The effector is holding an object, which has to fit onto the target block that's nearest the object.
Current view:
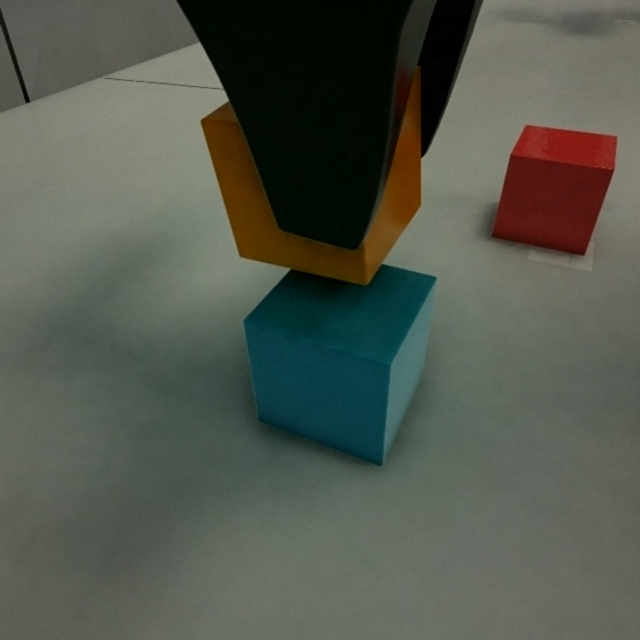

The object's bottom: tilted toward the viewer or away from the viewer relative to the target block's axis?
Away
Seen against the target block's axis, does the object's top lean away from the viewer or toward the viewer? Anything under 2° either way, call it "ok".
Toward
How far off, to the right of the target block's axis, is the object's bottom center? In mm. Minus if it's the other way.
-4
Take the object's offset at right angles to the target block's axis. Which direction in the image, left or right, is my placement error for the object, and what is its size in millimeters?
Left, 4 mm
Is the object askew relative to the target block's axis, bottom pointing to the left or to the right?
Right
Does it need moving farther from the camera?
No.
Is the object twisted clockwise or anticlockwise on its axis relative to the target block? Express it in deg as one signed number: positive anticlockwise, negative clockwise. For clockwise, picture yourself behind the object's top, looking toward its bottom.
-3
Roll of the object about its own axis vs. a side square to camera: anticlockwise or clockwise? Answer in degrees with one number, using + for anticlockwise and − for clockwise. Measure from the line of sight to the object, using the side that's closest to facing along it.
-31
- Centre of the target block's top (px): [344, 296]
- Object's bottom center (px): [332, 231]
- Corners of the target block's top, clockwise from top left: [310, 245], [438, 274], [391, 364], [240, 320]
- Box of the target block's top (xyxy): [240, 245, 438, 364]
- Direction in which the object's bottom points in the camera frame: [0.13, 0.73, 0.67]
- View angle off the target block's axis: 54°
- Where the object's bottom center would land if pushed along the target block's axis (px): [332, 256]
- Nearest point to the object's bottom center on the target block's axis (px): [345, 269]
